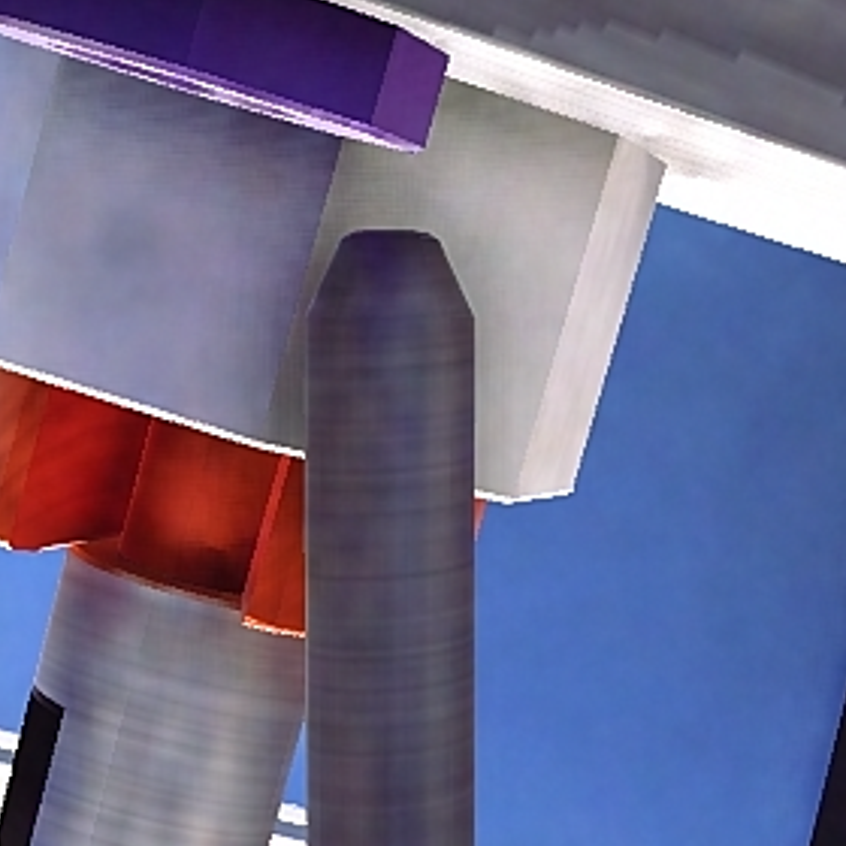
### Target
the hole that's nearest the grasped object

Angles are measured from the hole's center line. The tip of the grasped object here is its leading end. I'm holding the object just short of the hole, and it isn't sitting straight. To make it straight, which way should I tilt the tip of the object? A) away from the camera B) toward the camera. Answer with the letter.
B

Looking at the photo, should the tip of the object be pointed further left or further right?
It should be pointed further right.

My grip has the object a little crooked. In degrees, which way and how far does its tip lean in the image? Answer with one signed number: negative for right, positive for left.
16°

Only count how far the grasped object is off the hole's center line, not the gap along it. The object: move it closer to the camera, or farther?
Closer

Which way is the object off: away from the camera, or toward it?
away
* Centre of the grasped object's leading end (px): [389, 232]
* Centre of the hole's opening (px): [178, 82]
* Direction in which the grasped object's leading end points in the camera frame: [0.00, -1.00, -0.06]
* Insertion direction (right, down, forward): [0.28, -0.95, -0.11]
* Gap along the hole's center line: 0.003 m
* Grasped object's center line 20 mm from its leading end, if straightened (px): [258, 697]
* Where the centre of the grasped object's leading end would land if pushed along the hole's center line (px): [411, 154]
